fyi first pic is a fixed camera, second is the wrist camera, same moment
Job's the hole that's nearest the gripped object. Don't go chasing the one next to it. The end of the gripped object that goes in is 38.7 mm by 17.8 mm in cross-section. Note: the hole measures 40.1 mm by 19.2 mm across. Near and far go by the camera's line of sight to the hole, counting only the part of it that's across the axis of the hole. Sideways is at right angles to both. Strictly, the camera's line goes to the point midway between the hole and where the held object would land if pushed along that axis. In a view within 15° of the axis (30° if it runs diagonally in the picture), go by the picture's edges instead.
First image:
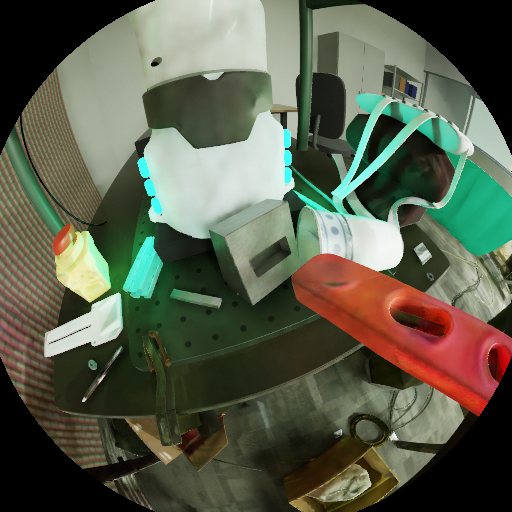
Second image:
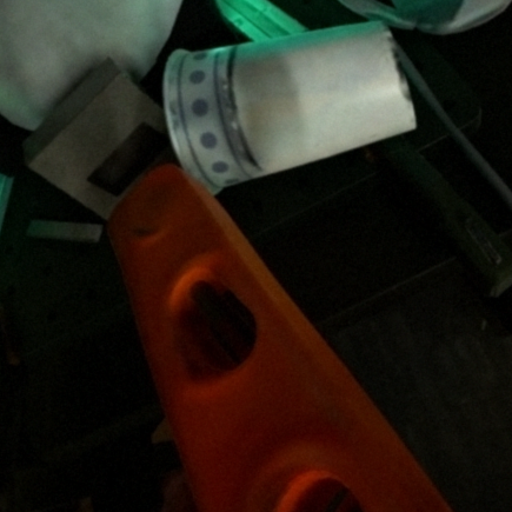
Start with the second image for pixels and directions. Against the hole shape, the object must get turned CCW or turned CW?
CCW
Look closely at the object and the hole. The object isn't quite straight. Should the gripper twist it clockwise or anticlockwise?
anticlockwise
